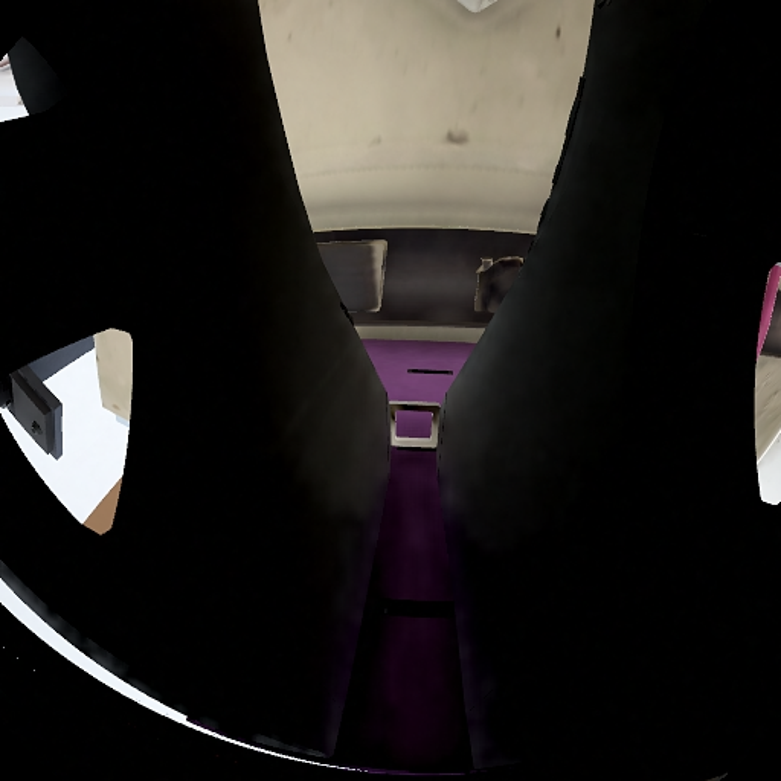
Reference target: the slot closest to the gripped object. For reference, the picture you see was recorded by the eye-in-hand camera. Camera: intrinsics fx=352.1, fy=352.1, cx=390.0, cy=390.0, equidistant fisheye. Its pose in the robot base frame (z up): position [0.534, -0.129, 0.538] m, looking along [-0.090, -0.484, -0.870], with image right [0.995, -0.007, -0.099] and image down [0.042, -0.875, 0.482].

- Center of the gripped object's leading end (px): (412, 445)
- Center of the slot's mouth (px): (430, 447)
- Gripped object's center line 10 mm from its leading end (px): (414, 414)
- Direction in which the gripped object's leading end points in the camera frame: [0.00, 0.89, 0.46]
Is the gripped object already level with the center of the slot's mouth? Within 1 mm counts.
No
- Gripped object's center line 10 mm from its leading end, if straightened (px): (413, 414)
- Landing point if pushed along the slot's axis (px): (412, 453)
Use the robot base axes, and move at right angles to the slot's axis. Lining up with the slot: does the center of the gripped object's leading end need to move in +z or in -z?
-z
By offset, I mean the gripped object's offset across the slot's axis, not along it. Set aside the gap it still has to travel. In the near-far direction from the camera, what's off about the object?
It's too near the camera.
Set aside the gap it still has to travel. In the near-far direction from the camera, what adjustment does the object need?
Move it farther from the camera.
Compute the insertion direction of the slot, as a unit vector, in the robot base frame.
[0.00, -1.00, 0.00]
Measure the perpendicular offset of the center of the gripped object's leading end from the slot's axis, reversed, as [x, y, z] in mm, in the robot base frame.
[4.9, 0.0, -3.2]
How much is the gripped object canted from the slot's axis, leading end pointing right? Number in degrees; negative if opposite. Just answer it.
0
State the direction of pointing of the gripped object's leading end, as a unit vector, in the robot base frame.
[0.00, -1.00, 0.03]
